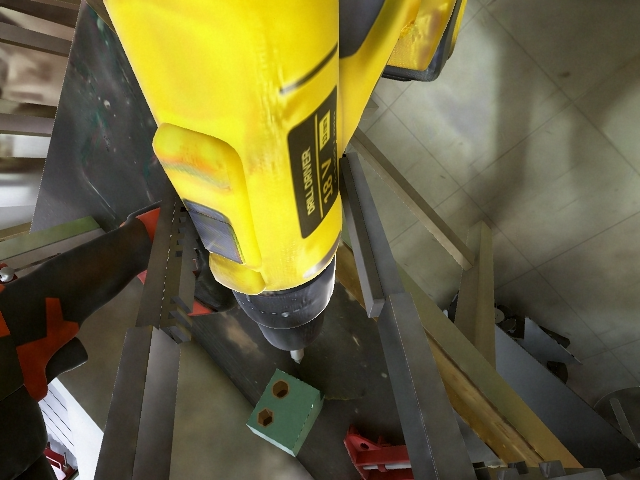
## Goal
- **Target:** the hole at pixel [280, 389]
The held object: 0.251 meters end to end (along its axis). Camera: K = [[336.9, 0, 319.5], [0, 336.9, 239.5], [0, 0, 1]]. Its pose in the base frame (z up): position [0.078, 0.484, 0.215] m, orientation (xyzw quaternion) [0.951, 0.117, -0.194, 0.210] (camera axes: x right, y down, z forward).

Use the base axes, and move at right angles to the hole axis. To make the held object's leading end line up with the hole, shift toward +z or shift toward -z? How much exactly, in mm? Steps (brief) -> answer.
Move to the right ≈ -20.4 mm, along [0.71, 0.28, -0.65]
Move further from the camera ≈ 3.0 mm, along [-0.70, 0.34, -0.63]
z: -20.4 × -0.65 + 3.0 × -0.63 = 11.4 mm
Answer: +z, 11.4 mm
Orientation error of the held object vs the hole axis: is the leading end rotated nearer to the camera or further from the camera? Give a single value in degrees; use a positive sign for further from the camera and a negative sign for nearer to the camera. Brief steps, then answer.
If it were straight, the held object would be seen about 19° from end-on
It's seen about 19° from end-on
Its tail end leans 19 - 19 = 0°
Answer: 0
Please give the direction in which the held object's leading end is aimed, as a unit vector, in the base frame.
[-0.04, -0.90, -0.44]
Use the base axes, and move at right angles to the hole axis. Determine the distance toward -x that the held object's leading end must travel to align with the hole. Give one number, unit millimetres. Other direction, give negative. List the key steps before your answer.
Move to the right ≈ -20.4 mm, along [0.71, 0.28, -0.65]
Move further from the camera ≈ 3.0 mm, along [-0.70, 0.34, -0.63]
x: -20.4 × 0.71 + 3.0 × -0.7 = -16.6 mm
Answer: 16.6
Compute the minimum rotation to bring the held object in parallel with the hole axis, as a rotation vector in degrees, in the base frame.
[0, 0, 0]
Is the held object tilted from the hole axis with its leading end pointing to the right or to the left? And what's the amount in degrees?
0°
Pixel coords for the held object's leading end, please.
(299, 362)
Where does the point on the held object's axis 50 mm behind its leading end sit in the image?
(293, 336)
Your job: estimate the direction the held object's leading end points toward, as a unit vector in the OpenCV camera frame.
[0.02, 0.63, 0.78]
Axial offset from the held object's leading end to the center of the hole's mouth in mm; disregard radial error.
Hard to tell from this far: about 44 to 79 mm. A closer look would help.
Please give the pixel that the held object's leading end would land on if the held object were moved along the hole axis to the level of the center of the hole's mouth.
(303, 384)
